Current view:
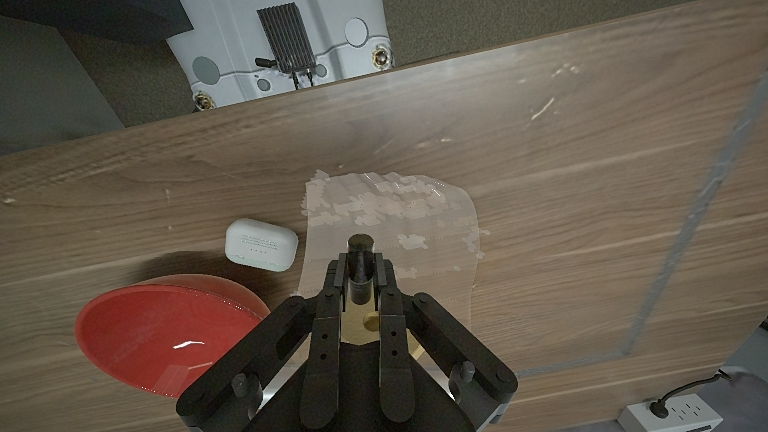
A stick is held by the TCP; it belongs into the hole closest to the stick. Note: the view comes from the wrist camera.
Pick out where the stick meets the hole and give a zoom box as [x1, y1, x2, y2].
[280, 210, 450, 380]
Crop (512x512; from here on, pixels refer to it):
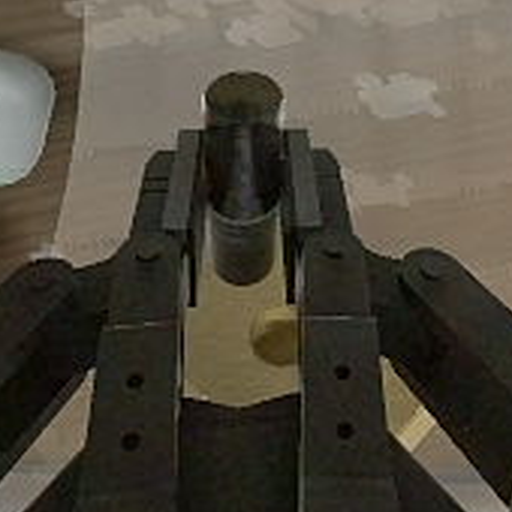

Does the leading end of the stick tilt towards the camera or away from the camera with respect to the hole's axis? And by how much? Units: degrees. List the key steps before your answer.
If it were straight, the stick would be seen about 43° from end-on
It's seen about 34° from end-on
Its rear end leans 43 - 34 = 9° towards the camera, so its leading end points away from the camera
=> 9° away

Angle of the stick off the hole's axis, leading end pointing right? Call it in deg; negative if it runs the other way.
+1

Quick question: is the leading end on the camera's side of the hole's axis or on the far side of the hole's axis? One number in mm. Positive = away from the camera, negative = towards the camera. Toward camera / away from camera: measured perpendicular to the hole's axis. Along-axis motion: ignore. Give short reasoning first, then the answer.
Leading end at (243, 258), hole at (282, 335)
Gap along the axis ≈ 31.8 mm
Pushed straight in, it lands at (240, 336)
Its miss has a component of 1.5 px towards the camera
Scale that way ≈ 2.92 px/mm
Offset = 1.5 / 2.92 = 0.5 mm
=> -0.5
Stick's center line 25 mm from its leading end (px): (243, 200)
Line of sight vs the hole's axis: 38°
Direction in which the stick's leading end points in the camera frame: [-0.06, 0.80, 0.59]
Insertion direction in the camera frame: [-0.07, 0.89, 0.46]
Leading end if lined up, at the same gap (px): (288, 259)
